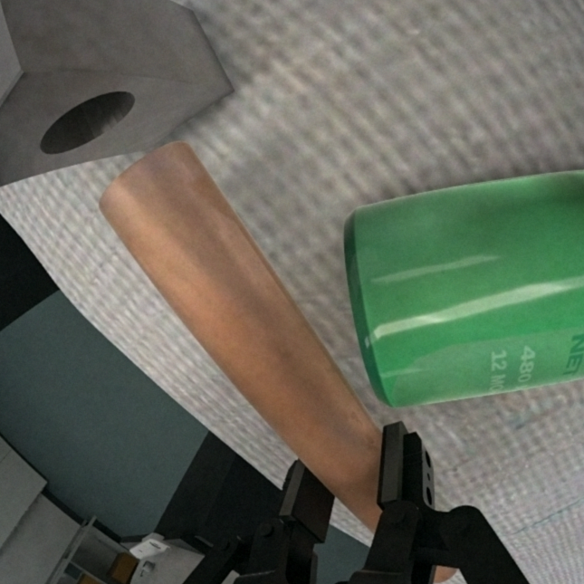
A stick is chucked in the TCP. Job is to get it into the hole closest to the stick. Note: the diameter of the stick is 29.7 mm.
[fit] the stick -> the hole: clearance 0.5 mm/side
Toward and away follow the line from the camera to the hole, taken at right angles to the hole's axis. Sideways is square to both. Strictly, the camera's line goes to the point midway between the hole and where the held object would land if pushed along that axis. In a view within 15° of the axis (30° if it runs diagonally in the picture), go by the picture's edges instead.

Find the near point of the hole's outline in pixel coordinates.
[76, 105]
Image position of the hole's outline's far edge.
[96, 138]
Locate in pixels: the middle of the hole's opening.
[87, 123]
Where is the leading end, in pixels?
[141, 172]
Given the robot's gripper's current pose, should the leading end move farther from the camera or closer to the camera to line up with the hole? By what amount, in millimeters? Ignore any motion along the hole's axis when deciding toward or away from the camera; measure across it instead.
Farther, 5.3 mm
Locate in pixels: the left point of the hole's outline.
[42, 152]
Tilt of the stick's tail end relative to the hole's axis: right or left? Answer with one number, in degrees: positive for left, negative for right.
-6.8
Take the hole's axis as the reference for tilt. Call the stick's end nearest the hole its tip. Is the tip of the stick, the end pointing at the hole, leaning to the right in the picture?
No
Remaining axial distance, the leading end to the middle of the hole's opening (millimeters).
23.1 mm
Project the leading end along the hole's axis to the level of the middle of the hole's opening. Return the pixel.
[108, 104]
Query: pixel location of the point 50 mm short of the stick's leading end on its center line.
[242, 315]
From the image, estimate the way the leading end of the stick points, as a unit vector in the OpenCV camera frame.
[-0.51, -0.75, -0.42]
